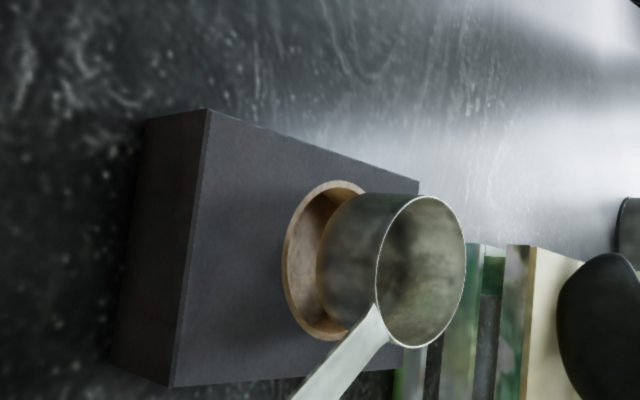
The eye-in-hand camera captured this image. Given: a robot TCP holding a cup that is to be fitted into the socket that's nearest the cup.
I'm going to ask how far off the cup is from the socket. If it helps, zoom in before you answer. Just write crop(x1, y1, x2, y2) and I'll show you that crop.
crop(200, 140, 440, 380)
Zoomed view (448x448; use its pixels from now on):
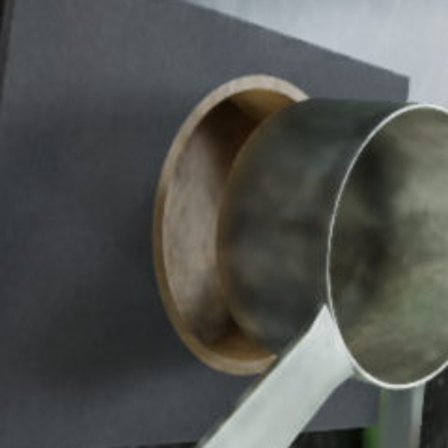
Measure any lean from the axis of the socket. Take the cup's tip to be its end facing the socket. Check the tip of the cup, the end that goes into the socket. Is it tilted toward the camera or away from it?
Away from it
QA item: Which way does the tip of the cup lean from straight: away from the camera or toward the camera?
The tip leans 3° away from the camera.
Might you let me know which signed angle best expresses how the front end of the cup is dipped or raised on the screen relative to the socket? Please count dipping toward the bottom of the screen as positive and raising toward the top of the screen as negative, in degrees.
-3°
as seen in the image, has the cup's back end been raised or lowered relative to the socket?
it's been lowered.
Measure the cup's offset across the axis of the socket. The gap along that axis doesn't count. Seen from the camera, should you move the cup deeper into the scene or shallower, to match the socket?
Shallower
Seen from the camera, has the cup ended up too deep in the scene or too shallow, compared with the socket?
Too deep
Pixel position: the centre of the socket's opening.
(260, 224)
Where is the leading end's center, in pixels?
(299, 225)
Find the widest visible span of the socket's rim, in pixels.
273
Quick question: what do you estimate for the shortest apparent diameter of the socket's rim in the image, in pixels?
178
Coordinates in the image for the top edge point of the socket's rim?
(272, 89)
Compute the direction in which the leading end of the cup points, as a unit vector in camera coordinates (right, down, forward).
[-0.69, -0.05, 0.72]
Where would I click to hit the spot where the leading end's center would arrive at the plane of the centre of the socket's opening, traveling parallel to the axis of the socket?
(264, 222)
